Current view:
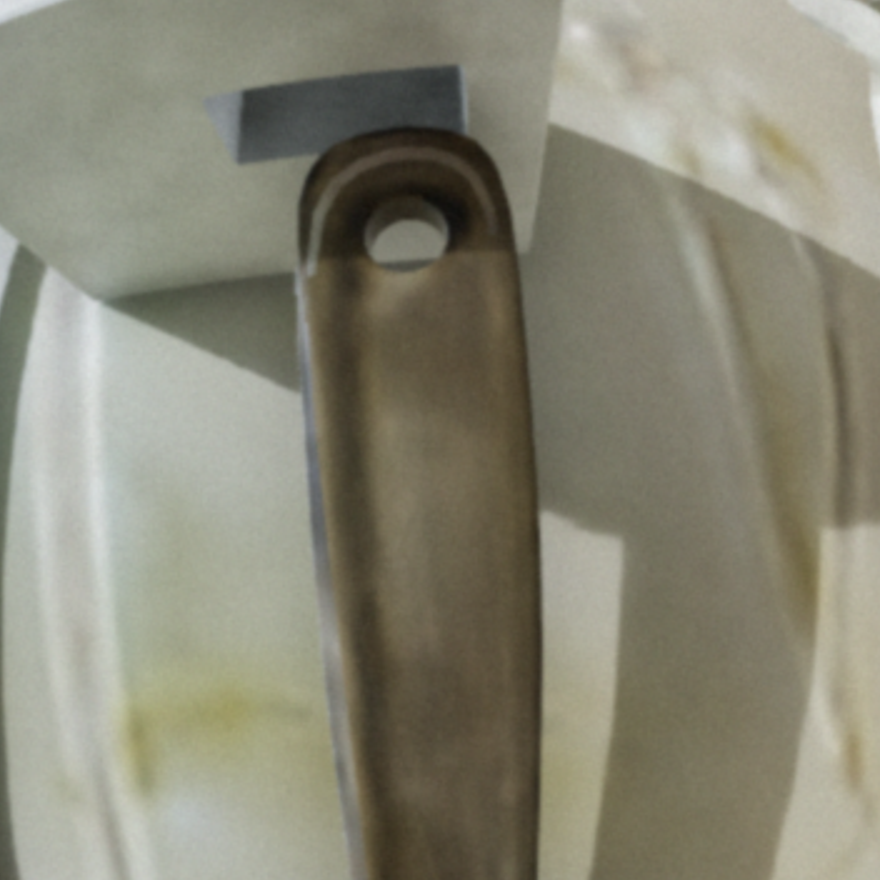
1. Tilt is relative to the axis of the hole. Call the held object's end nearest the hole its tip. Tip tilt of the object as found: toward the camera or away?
As found, the tip is tilted 8° toward the camera.
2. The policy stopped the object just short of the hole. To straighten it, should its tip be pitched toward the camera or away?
Its tip should be pitched away from the camera.
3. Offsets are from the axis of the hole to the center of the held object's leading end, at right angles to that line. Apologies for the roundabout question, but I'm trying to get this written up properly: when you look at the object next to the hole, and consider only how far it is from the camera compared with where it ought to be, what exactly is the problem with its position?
It's too far from the camera
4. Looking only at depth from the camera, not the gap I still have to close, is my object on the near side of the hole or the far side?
It's on the far side.
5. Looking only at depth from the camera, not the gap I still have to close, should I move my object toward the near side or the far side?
Toward the near side.
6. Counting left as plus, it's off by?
-6.6 mm
